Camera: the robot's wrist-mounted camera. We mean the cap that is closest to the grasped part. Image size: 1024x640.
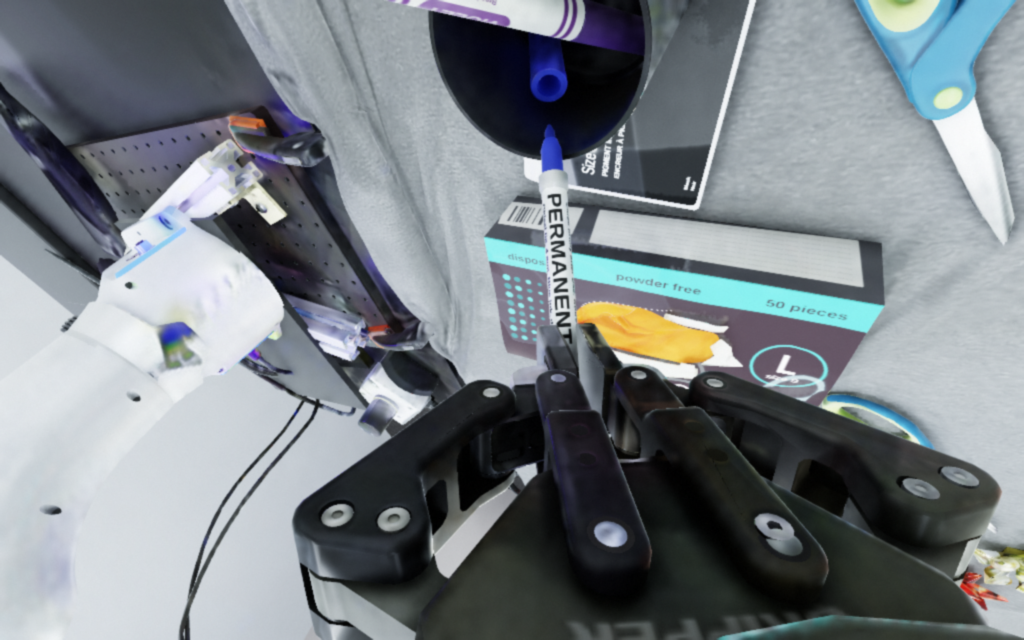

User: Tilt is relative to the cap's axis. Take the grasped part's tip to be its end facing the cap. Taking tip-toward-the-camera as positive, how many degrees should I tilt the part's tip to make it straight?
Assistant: -18 degrees
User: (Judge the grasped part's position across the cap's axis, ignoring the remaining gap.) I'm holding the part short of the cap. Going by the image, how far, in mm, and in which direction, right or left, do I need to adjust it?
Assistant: 1.5 mm, right
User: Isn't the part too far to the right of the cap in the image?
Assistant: No
